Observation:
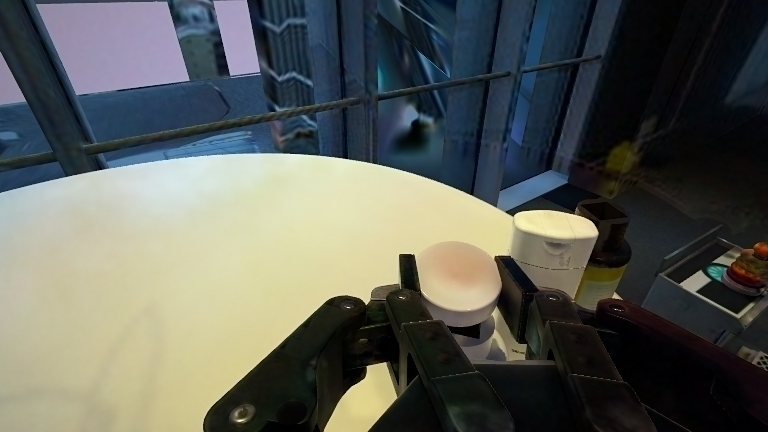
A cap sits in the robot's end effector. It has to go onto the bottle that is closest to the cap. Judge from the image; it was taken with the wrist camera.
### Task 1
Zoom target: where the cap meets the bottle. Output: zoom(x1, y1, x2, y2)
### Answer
zoom(360, 232, 560, 432)
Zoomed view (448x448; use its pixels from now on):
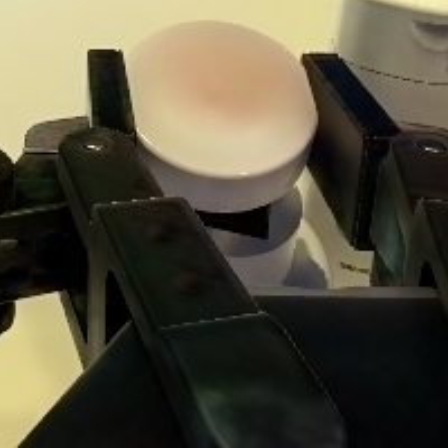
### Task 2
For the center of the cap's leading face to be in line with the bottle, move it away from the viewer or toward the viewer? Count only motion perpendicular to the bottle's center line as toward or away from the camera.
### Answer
away
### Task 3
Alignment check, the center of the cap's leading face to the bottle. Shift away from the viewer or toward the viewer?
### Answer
away
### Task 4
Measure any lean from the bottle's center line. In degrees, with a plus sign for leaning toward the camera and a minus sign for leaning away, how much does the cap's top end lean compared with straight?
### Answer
+10.2°
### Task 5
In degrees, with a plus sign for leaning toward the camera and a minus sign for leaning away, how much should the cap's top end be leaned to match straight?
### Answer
-10.2°
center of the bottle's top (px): (224, 193)
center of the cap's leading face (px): (210, 127)
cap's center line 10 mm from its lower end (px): (215, 97)
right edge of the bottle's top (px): (303, 208)
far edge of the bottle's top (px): (230, 140)
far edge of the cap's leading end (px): (221, 57)
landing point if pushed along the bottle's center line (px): (200, 208)
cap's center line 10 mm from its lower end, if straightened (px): (214, 90)
